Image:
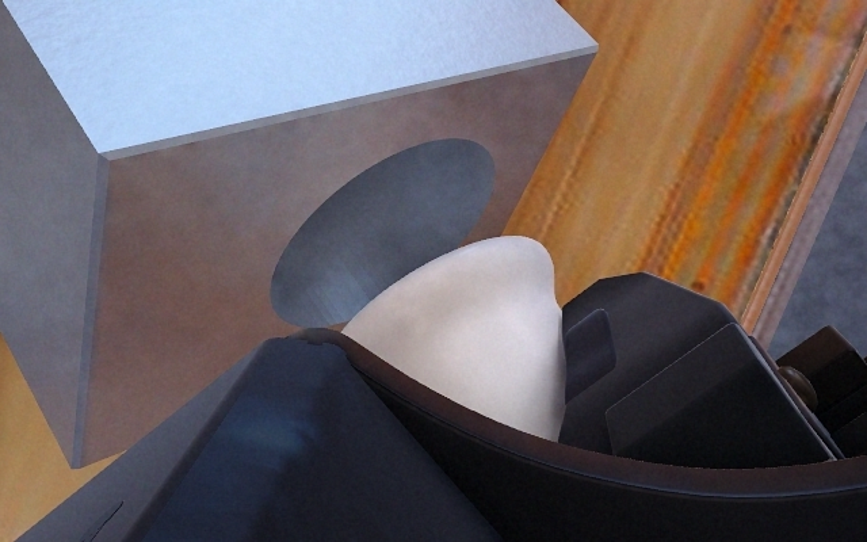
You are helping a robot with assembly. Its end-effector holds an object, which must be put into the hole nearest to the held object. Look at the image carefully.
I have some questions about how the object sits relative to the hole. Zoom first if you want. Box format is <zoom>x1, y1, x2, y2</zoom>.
<zoom>230, 50, 680, 500</zoom>
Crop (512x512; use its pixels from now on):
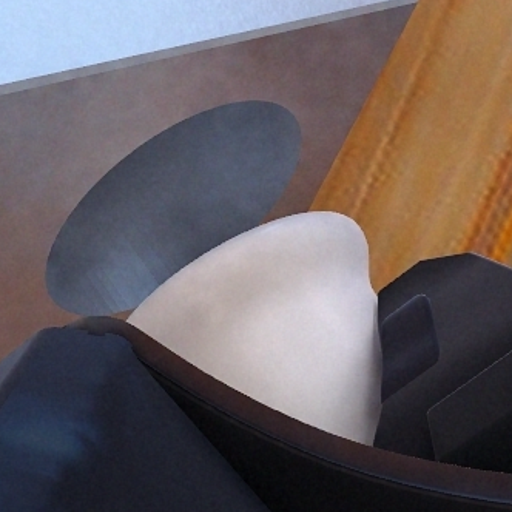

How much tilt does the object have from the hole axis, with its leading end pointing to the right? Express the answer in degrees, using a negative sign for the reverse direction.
5

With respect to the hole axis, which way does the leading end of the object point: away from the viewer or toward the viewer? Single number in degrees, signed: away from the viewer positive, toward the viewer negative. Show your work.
If it were straight, the object would be seen about 68° from end-on
It's seen about 70° from end-on
Its rear end leans 70 - 68 = 2° away from the viewer, so its leading end points toward the viewer
So: -2

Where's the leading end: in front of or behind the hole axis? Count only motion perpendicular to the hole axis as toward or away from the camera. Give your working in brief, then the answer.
Leading end at [232, 296], hole at [178, 214]
Gap along the axis ≈ 8.1 mm
Pushed straight in, it lands at [190, 241]
Its miss has a component of 28.5 px away from the viewer
Scale that way ≈ 4.21 px/mm
Offset = 28.5 / 4.21 = 6.8 mm
So: Behind

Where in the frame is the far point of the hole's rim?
[215, 263]

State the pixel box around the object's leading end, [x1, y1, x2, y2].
[103, 205, 354, 378]

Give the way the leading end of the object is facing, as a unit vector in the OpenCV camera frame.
[-0.49, -0.79, 0.38]

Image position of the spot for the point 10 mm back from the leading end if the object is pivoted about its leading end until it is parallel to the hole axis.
[287, 369]
